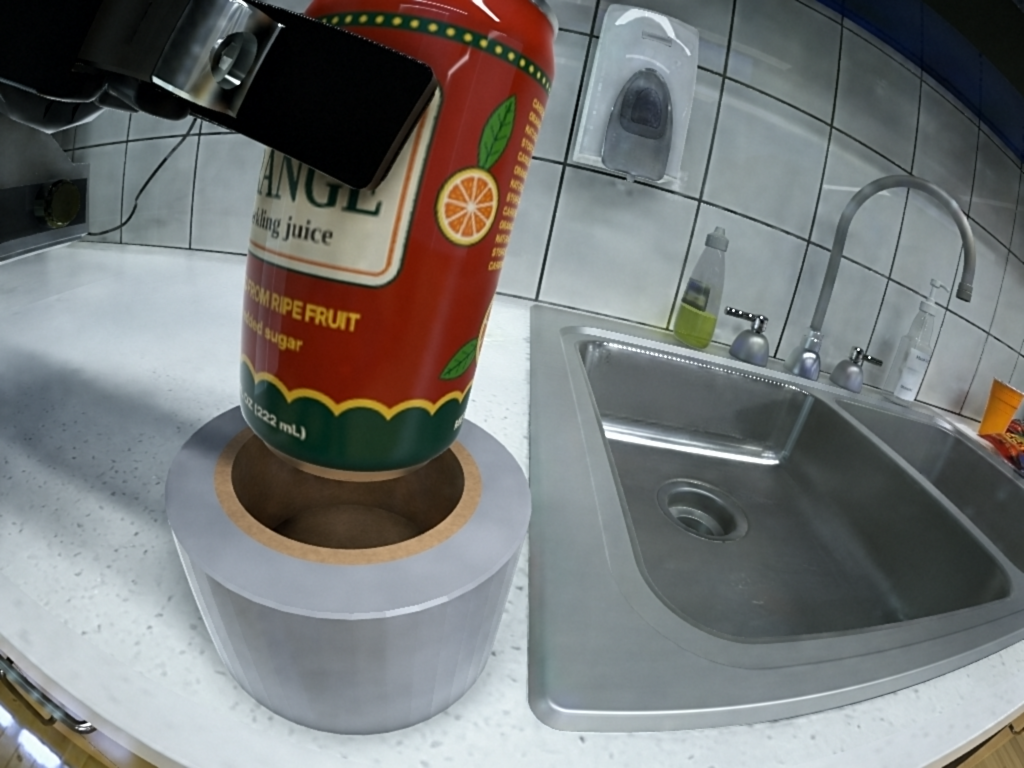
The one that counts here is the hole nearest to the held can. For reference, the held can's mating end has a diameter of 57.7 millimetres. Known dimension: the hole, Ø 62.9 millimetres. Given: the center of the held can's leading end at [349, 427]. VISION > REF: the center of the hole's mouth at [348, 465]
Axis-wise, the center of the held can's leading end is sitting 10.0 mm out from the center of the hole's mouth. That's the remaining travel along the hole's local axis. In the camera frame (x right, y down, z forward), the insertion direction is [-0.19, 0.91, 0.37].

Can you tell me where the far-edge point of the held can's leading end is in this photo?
[350, 386]

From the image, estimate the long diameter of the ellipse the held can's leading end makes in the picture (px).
185 px

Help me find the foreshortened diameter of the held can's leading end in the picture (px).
97 px

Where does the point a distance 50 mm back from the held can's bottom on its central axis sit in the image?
[378, 232]

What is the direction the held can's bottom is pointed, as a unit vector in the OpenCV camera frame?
[-0.25, 0.90, 0.36]

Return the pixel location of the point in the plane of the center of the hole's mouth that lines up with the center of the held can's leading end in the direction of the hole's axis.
[348, 458]

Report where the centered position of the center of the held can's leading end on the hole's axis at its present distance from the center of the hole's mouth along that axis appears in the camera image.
[348, 433]

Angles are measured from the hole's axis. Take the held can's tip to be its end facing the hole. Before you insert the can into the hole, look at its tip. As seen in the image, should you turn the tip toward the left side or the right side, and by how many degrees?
The right side, 4 degrees

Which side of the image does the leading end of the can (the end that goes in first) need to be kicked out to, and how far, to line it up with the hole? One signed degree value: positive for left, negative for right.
-4°

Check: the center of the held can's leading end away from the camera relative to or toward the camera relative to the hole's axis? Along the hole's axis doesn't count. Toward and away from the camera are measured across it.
Away

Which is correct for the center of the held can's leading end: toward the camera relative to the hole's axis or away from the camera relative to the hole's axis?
Away
